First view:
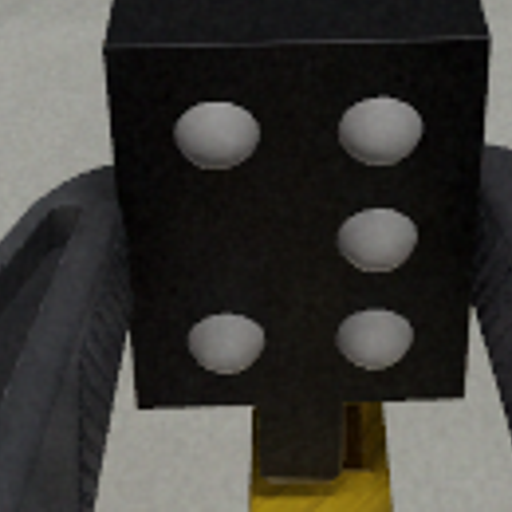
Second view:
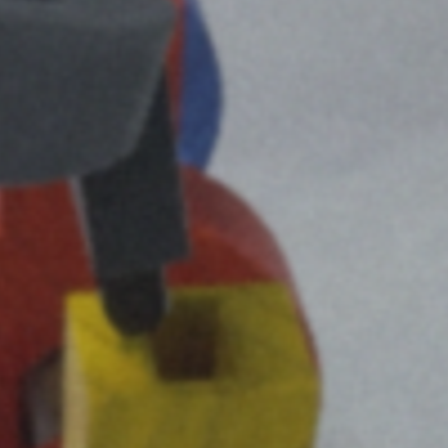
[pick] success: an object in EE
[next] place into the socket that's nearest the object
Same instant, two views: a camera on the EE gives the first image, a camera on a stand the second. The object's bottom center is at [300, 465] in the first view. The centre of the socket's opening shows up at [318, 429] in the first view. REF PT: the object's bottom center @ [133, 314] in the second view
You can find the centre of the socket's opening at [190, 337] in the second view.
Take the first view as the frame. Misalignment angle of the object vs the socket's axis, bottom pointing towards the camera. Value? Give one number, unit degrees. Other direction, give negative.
-9
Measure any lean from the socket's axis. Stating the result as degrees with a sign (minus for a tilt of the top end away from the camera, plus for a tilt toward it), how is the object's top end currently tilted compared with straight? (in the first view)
+9°
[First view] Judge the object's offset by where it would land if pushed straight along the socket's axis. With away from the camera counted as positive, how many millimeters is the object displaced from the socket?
-4.3 mm
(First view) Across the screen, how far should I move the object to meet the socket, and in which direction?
1.9 mm to the right
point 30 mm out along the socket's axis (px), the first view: [313, 177]
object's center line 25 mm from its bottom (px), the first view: [299, 289]
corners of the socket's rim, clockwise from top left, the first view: [271, 394], [364, 393], [369, 466], [269, 468]
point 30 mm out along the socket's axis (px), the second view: [209, 0]
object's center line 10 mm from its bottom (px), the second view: [118, 210]
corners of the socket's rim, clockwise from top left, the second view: [136, 303], [224, 297], [246, 373], [156, 379]
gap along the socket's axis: 1.2 mm
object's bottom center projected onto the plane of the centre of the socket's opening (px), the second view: [133, 326]
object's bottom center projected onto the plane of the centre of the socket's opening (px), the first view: [301, 475]
